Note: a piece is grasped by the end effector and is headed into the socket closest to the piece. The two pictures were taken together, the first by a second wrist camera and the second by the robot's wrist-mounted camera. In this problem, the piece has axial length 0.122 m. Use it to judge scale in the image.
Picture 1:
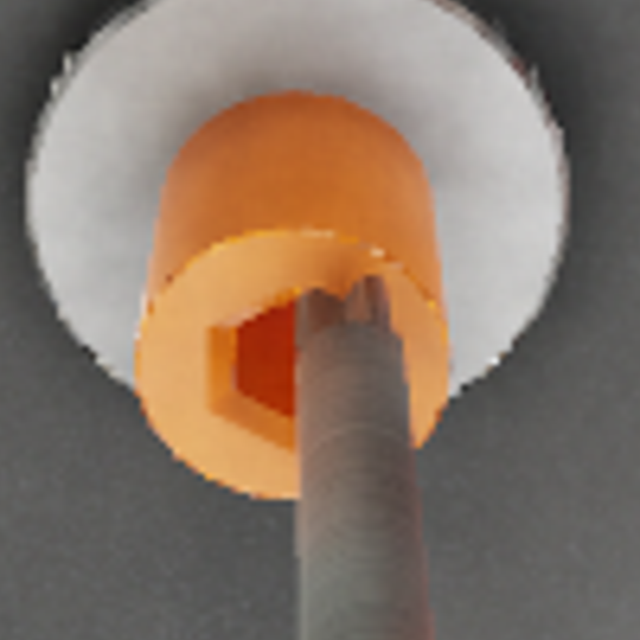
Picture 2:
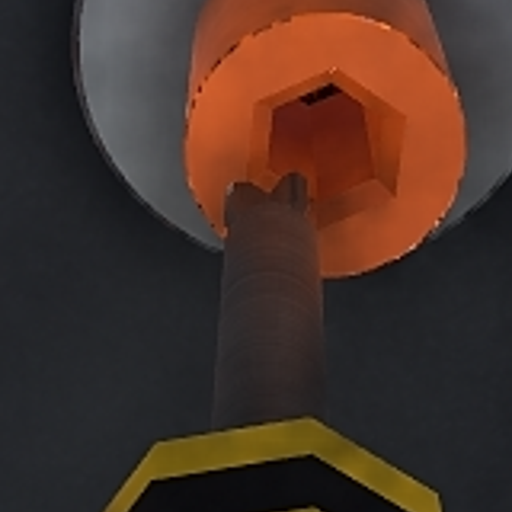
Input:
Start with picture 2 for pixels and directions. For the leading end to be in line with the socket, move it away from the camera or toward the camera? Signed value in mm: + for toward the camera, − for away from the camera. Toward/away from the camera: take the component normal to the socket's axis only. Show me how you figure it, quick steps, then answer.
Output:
Picture 2: leading end at (272, 206), socket at (325, 150)
Picture 1: leading end at (348, 311), socket at (292, 371)
Let g be the gap along the axis, d the offset away from picture 2's camera, and s the offset to the right in picture 2
s ≈ -5.6 mm
In picture 2 it looks 4.9 mm out along the axis: 0.36 g + 0.93 d + 0.04 s = 4.9
In picture 1 it looks -5.3 mm out along the axis: 0.51 g - 0.85 d + 0.14 s = -5.3
Solving: g = 0.2 mm, d = 5.4 mm
Answer: 5.4
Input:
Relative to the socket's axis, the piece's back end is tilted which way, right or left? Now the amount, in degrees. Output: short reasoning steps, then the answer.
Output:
Leading end at (272, 206)
50 mm back along its center line: (269, 465)
If it were straight, that would be at (280, 465)
The difference has a component of 10.7 px left
At about 13.57 px/mm, that's 10.7 / 13.57 = 0.8 mm
Its back end leans asin(0.8 / 50) = 1° that way, so its leading end points right
Answer: 1 deg left
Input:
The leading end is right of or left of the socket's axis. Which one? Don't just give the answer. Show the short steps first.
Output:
Leading end at (272, 206), socket at (325, 150)
Gap along the axis ≈ 0.3 mm
Pushed straight in, it lands at (272, 205)
Its miss has a component of 56.9 px left
Scale that way ≈ 10.08 px/mm
Offset = 56.9 / 10.08 = 5.6 mm
Answer: Left
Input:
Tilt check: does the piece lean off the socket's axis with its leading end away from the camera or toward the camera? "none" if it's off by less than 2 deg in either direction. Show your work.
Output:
Leading end at (272, 206)
50 mm back along its center line: (269, 465)
If it were straight, that would be at (280, 465)
The difference has a component of 0.8 px toward the camera
At about 11.79 px/mm, that's 0.8 / 11.79 = 0.1 mm
Its back end leans asin(0.1 / 50) = 0° that way
Answer: none
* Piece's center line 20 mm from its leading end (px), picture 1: (355, 434)
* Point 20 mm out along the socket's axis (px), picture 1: (289, 498)
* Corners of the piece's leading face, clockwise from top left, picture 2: (227, 178), (302, 165), (316, 234), (242, 246)
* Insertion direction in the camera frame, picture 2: [-0.02, -0.38, 0.92]
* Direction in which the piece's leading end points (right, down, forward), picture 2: [0.00, -0.38, 0.92]
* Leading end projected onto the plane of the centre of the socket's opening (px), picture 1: (348, 310)
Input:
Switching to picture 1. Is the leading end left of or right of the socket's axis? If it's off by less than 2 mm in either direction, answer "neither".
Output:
Right
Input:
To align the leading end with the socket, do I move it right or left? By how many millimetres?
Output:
4.8 mm left
